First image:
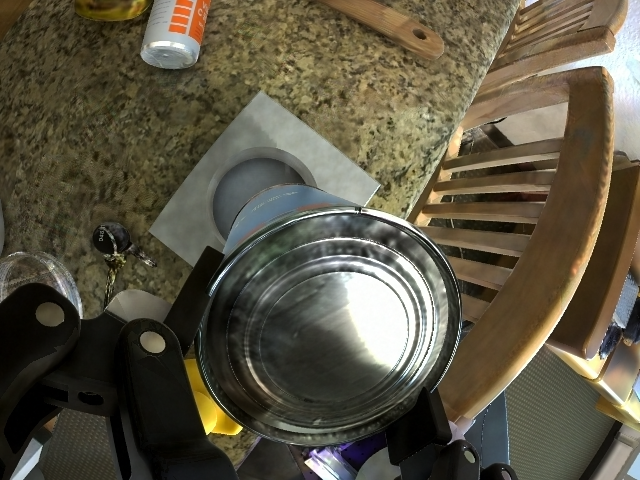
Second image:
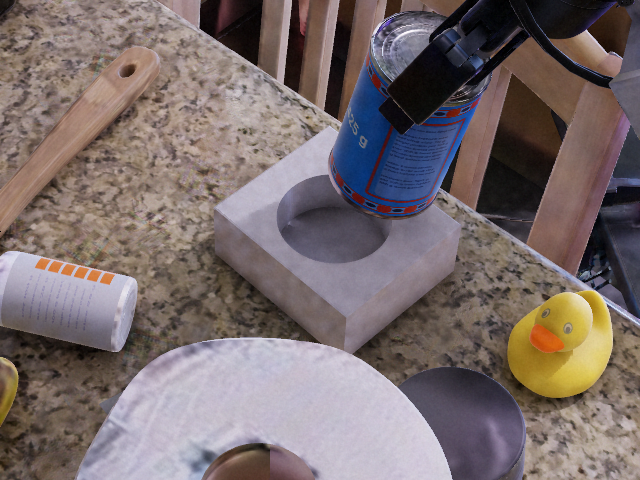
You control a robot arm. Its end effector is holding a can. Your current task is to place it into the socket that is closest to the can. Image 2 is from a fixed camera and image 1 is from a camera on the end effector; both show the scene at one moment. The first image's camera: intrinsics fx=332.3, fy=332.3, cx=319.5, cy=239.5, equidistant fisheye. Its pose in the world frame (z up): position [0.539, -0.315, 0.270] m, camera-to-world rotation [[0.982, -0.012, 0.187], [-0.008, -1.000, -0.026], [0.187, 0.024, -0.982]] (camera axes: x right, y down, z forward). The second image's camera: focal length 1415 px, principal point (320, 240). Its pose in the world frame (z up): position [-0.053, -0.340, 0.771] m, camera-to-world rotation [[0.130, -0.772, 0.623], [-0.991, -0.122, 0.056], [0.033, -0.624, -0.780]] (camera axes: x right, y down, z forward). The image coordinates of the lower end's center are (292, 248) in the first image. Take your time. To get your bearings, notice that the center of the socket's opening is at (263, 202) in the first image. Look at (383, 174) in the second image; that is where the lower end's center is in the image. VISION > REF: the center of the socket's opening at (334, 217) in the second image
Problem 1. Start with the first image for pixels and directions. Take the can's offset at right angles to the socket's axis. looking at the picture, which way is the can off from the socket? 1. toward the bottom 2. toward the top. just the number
1

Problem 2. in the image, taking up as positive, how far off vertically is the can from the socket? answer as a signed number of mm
-28.9 mm

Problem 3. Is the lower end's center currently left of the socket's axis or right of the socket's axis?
Right

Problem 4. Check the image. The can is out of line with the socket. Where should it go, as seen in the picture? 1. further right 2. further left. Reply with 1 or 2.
2

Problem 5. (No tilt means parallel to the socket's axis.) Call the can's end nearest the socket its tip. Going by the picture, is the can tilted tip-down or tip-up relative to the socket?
tip-up
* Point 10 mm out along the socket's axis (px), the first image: (263, 201)
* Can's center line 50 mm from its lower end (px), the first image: (305, 276)
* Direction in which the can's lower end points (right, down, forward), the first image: [-0.19, -0.21, 0.96]
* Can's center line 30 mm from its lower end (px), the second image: (395, 144)
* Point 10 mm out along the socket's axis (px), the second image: (334, 208)
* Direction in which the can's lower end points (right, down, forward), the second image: [-0.22, 0.59, 0.78]
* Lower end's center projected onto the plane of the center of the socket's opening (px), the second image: (380, 204)
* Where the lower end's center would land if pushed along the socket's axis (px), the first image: (287, 246)

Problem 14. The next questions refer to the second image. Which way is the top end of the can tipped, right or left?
It's tipped right.

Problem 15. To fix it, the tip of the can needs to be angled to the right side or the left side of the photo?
It needs to be angled to the right side.
